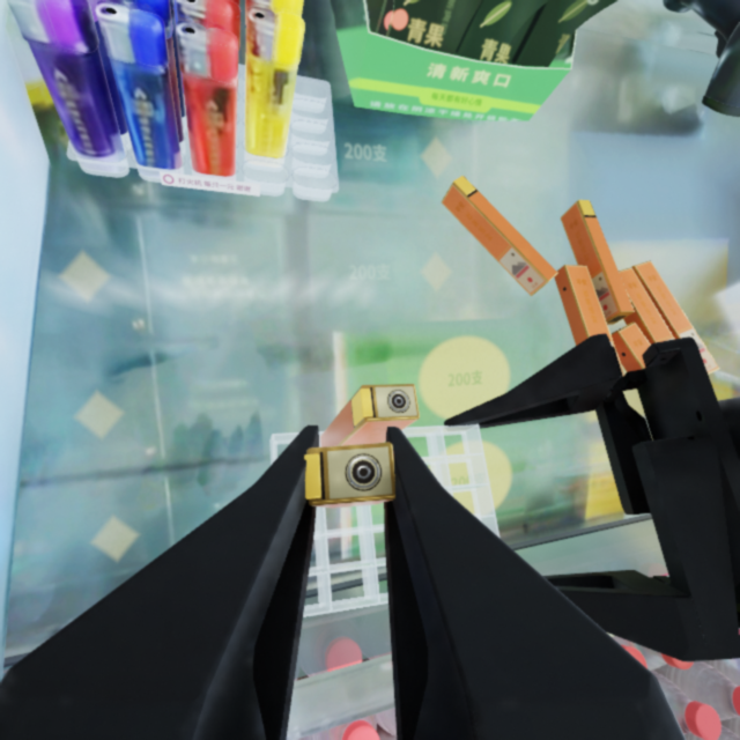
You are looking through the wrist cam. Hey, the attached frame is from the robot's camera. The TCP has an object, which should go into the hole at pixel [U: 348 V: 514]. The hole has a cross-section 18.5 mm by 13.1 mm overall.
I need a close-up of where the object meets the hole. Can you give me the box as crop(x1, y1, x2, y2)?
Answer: crop(260, 380, 470, 590)
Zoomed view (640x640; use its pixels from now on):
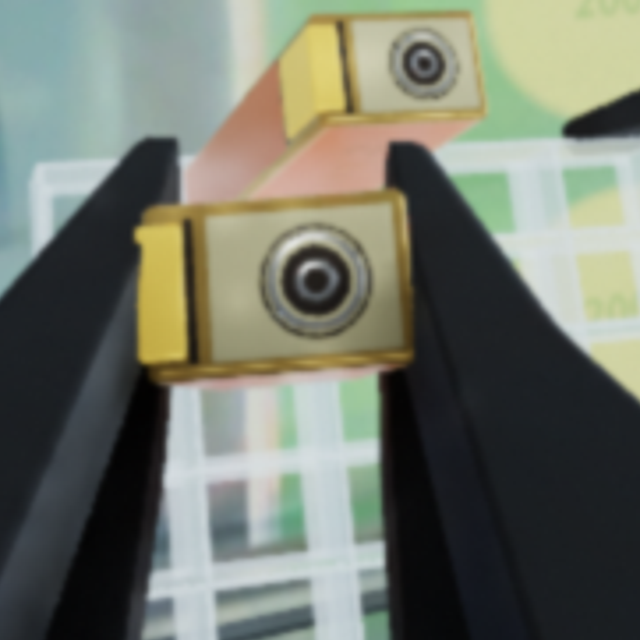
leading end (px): (285, 336)
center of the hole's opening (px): (268, 408)
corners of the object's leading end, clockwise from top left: (209, 294), (353, 283), (361, 379), (214, 391)
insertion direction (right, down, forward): [-0.27, 0.35, 0.90]
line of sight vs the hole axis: 14°
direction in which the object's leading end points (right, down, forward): [-0.03, 0.30, 0.95]
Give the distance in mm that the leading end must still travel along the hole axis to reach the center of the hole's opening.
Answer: Hard to tell when looking along the axis: about 17 to 38 mm. A look from the side would settle it.
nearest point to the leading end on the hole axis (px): (315, 395)
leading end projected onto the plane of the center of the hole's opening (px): (241, 357)
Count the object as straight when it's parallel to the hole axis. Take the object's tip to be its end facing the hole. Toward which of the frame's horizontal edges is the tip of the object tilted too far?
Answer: Toward the top edge
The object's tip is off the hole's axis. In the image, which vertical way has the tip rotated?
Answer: Up
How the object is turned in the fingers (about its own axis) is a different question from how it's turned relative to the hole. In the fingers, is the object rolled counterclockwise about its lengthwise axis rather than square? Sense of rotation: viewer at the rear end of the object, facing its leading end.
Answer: yes
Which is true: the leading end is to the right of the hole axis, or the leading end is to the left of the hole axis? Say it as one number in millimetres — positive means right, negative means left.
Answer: -3.9
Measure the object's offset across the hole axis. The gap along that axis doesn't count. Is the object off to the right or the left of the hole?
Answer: It's off to the left.
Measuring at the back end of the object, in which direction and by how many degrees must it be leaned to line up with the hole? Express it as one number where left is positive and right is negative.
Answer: -14°
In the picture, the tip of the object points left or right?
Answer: right
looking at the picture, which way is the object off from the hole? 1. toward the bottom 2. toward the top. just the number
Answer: 2
